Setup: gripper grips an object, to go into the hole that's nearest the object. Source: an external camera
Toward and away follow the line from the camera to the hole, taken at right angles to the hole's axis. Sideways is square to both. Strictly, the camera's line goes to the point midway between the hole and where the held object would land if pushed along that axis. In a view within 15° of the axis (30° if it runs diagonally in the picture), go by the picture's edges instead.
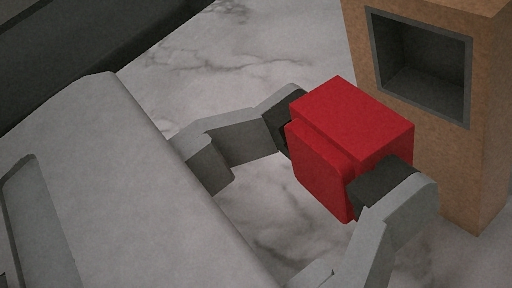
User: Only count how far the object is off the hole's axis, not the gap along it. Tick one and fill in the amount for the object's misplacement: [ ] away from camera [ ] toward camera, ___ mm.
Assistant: Toward camera, 1 mm
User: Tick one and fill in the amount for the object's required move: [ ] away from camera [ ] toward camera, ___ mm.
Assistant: Away from camera, 1 mm
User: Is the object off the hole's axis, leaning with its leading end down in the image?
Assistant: Yes
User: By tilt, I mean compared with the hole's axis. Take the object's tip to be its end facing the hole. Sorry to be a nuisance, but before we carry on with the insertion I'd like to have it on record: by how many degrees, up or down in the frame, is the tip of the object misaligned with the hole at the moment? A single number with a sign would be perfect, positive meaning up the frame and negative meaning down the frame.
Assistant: -9°
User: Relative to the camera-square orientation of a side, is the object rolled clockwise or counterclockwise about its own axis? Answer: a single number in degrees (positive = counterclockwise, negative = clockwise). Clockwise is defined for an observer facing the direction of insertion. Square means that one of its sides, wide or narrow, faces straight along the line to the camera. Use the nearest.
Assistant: +36
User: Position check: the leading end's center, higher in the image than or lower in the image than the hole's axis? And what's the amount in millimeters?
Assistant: 6 mm lower
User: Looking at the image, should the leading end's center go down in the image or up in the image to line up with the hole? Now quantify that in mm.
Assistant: 6 mm up
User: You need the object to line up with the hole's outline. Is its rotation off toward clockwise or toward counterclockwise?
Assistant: It's off toward clockwise.
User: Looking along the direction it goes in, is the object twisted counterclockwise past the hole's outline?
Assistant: No.
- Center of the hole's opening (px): (417, 68)
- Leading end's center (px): (374, 135)
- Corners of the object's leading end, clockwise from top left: (337, 73), (415, 124), (411, 196), (344, 143)
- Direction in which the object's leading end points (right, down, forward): [0.82, -0.51, 0.26]
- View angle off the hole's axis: 54 deg
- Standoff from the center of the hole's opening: 29 mm
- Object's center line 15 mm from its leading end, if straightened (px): (342, 166)
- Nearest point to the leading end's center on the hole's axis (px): (358, 122)
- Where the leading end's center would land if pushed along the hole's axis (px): (432, 79)
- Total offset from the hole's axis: 6 mm
